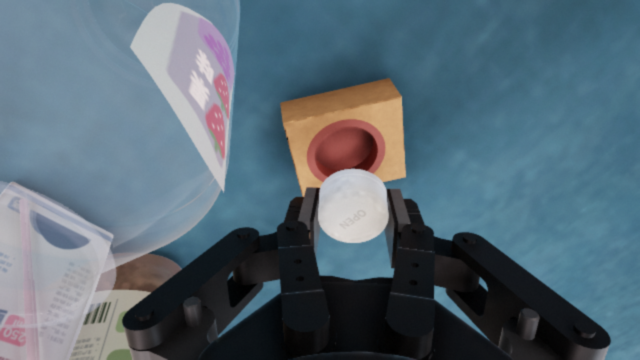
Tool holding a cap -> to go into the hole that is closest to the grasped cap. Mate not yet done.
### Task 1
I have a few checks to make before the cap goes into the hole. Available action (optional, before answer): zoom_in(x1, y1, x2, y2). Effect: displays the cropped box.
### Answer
zoom_in(240, 90, 410, 260)
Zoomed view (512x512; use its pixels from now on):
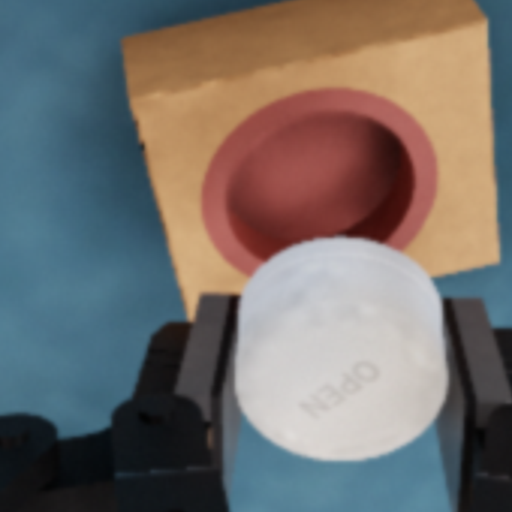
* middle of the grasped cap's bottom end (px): (339, 319)
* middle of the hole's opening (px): (320, 194)
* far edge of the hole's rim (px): (343, 266)
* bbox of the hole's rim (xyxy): [224, 110, 414, 271]
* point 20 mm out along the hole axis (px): (343, 261)
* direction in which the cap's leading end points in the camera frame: [0.06, -0.60, 0.80]
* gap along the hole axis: 27.2 mm
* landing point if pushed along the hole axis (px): (309, 224)
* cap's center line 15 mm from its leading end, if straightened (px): (359, 381)
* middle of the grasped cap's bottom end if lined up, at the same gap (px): (352, 288)
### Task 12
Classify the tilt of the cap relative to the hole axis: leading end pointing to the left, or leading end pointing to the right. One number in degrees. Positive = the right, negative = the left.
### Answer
+10
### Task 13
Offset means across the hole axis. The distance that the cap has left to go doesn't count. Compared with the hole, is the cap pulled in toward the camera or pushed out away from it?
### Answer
Pushed out
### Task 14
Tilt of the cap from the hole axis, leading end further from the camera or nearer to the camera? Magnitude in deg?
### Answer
further, 4°
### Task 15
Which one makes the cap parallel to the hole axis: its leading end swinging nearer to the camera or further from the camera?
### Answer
nearer
